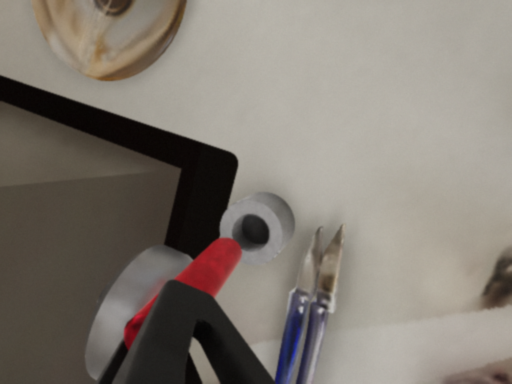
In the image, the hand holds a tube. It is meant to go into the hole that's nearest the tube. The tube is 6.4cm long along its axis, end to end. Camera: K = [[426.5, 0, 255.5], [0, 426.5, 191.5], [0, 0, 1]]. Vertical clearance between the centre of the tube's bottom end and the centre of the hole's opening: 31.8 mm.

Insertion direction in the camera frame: [0.34, -0.17, 0.93]
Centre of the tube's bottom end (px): [225, 252]
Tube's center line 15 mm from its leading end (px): [211, 268]
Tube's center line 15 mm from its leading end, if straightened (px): [208, 265]
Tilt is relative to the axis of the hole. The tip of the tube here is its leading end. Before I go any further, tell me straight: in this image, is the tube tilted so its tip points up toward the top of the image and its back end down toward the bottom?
Yes
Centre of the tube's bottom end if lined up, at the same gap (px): [221, 254]
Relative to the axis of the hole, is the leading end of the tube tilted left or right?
Left
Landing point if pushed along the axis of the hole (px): [254, 231]
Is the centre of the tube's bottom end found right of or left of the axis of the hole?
Right
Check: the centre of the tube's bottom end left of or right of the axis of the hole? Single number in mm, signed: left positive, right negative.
-1.8
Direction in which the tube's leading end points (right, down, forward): [0.25, -0.24, 0.94]
